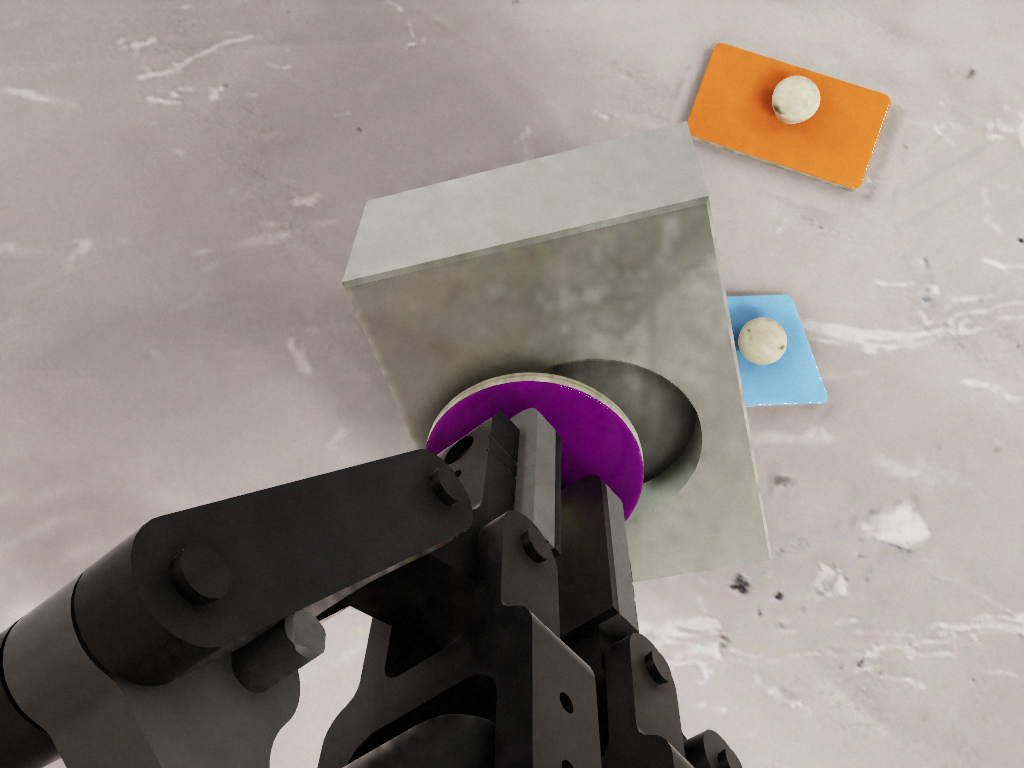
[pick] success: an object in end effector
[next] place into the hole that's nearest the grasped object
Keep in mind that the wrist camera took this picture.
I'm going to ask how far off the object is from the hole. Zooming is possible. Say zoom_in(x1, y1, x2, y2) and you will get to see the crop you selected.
zoom_in(300, 110, 860, 670)
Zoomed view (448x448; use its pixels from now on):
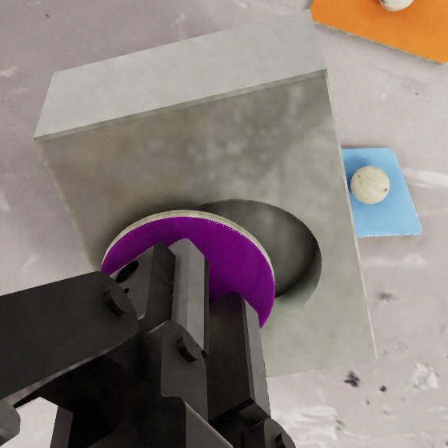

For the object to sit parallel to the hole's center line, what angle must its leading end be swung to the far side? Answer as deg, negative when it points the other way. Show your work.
Leading end at (187, 283)
10 mm back along its center line: (184, 308)
If it were straight, that would be at (186, 311)
The difference has a component of 3.1 px to the near side
At about 3.12 px/mm, that's 3.1 / 3.12 = 1.0 mm
Its back end leans asin(1.0 / 10) = 6° that way, so its leading end points to the far side
Final answer: -6

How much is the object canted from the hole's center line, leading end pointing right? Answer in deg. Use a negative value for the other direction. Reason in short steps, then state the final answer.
Leading end at (187, 283)
10 mm back along its center line: (184, 308)
If it were straight, that would be at (186, 311)
The difference has a component of 2.1 px left
At about 4.29 px/mm, that's 2.1 / 4.29 = 0.5 mm
Its back end leans asin(0.5 / 10) = 3° that way, so its leading end points right
Final answer: 3

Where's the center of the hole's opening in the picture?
(233, 269)

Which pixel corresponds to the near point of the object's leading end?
(184, 208)

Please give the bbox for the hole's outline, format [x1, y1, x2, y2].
[145, 199, 321, 331]

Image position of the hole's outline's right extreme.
(321, 267)

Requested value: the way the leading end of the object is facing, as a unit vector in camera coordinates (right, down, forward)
[0.08, -0.52, 0.85]

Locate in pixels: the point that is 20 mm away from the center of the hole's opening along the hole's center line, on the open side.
(236, 327)

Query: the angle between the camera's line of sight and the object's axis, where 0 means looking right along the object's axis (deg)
36

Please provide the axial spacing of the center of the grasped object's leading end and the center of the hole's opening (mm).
5.1

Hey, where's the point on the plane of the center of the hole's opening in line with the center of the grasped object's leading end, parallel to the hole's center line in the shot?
(187, 269)

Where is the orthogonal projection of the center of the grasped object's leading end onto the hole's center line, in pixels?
(234, 283)
